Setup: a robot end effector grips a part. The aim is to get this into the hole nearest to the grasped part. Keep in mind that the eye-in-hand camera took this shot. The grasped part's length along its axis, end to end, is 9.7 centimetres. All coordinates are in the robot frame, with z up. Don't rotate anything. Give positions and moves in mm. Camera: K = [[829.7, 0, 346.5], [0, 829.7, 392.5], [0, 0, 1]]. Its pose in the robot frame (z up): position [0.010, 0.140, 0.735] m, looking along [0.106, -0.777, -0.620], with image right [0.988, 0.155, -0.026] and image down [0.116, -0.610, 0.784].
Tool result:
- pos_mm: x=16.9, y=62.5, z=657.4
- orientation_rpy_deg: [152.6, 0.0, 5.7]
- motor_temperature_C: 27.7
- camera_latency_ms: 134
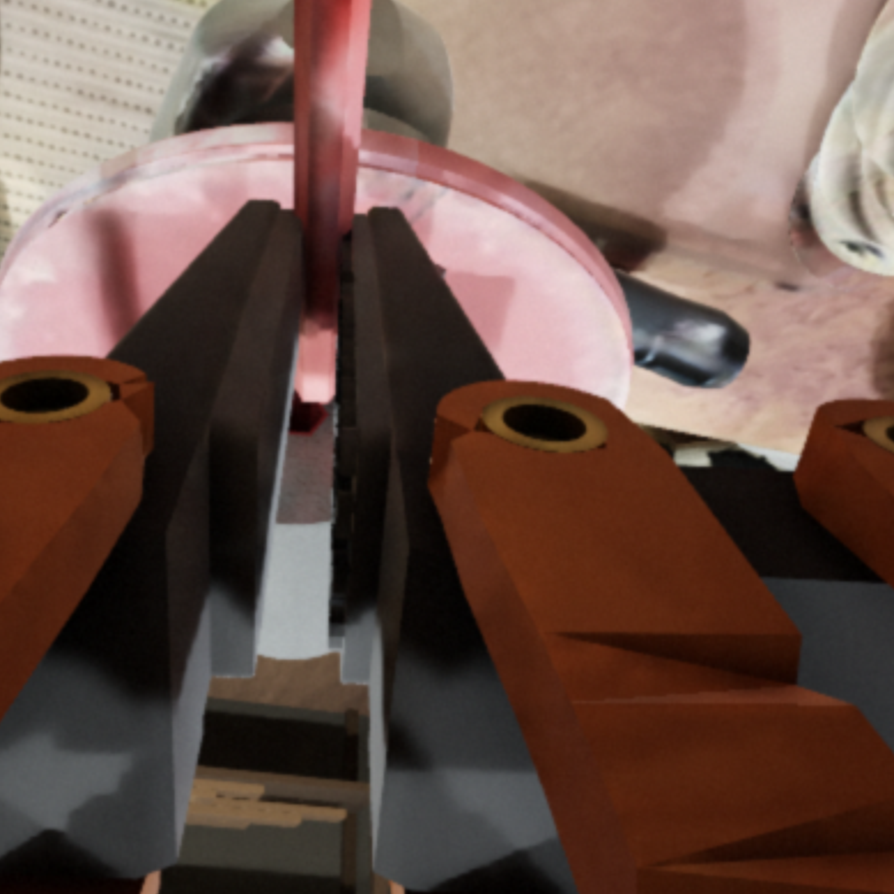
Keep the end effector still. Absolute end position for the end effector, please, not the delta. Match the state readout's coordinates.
x=16.9, y=62.5, z=657.4
